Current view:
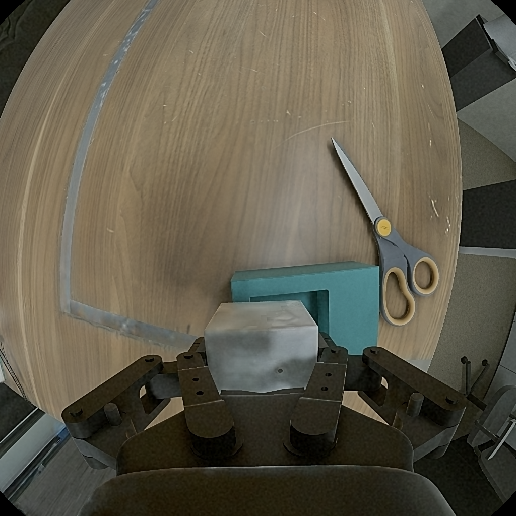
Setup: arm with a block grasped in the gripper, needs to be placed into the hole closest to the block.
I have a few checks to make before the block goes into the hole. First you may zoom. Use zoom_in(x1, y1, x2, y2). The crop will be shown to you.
zoom_in(100, 200, 370, 470)
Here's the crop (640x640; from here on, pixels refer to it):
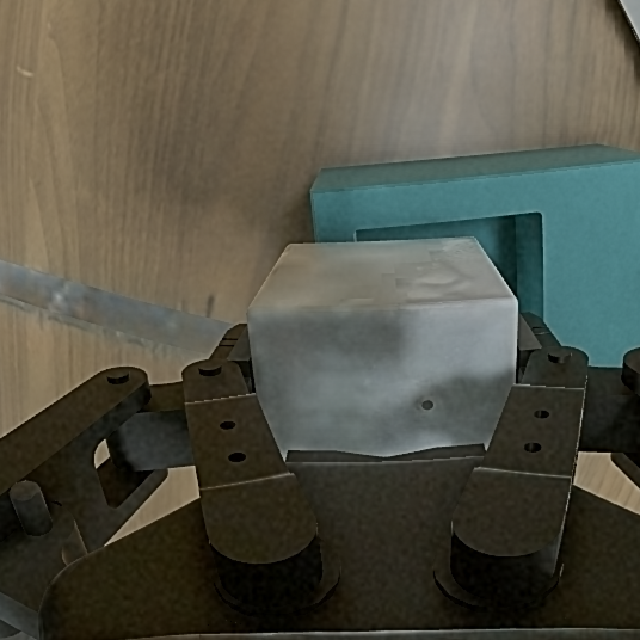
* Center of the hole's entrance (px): (454, 311)
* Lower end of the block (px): (384, 327)
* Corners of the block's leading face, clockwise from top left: (286, 242), (475, 234), (474, 399), (301, 406)
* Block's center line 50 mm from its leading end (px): (386, 416)
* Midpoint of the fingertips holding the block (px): (385, 341)
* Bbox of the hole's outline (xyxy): [353, 211, 542, 399]
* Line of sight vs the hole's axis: 24°
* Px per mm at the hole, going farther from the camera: 2.9
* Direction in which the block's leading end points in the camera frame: [0.01, -0.07, 1.00]
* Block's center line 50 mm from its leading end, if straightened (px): (395, 416)
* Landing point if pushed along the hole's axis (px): (383, 318)

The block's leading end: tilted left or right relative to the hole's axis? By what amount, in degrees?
Right, 2°

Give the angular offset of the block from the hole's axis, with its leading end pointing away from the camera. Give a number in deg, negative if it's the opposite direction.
1

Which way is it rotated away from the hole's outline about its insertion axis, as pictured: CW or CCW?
CW

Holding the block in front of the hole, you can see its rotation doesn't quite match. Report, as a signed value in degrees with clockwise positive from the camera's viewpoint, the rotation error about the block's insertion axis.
+2 degrees
